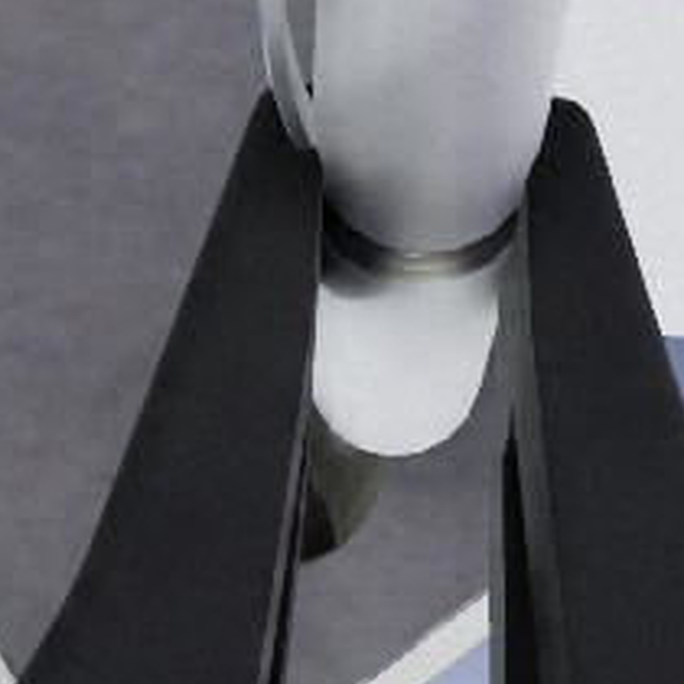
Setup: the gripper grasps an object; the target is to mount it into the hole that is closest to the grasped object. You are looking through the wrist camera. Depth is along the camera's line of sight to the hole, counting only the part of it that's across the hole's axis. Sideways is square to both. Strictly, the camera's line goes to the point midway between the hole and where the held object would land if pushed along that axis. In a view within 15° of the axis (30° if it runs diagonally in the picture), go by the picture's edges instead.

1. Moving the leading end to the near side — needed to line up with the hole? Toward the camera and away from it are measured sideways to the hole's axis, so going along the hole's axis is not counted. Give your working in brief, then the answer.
Leading end at (394, 369), hole at (280, 457)
Gap along the axis ≈ 20.8 mm
Pushed straight in, it lands at (346, 459)
Its miss has a component of 28.0 px to the far side
Scale that way ≈ 13.5 px/mm
Offset = 28.0 / 13.5 = 2.1 mm
=> Yes
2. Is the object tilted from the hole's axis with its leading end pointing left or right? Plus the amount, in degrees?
Right, 6°
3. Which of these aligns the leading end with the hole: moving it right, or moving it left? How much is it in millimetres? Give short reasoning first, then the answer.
Leading end at (394, 369), hole at (280, 457)
Gap along the axis ≈ 20.8 mm
Pushed straight in, it lands at (346, 459)
Its miss has a component of 59.9 px right
Scale that way ≈ 13.73 px/mm
Offset = 59.9 / 13.73 = 4.4 mm
=> Left, 4.4 mm
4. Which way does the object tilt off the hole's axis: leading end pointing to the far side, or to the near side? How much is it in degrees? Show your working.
Leading end at (394, 369)
50 mm back along its center line: (425, 82)
If it were straight, that would be at (567, 42)
The difference has a component of 93.2 px to the near side
At about 18.35 px/mm, that's 93.2 / 18.35 = 5.1 mm
Its back end leans asin(5.1 / 50) = 6° that way, so its leading end points to the far side
=> Far side, 6°
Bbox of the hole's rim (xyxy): [174, 356, 385, 563]
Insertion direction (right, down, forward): [-0.20, 0.51, 0.84]
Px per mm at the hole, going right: 13.8
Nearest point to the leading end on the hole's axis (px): (321, 366)
